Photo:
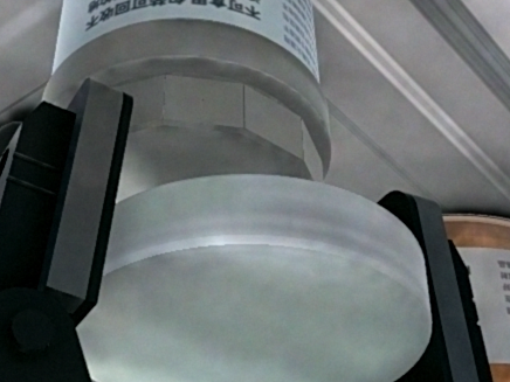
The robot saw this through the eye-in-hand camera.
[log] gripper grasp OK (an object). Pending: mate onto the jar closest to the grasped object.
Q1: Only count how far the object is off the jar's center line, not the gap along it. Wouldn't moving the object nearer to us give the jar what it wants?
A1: No

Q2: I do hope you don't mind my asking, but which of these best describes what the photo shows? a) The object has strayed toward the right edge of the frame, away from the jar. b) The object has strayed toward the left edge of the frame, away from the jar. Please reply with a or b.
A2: a

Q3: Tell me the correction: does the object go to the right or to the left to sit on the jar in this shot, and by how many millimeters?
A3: To the left, 9.7 millimeters

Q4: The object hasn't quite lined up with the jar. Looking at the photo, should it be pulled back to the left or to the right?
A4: It should be pulled back to the left.
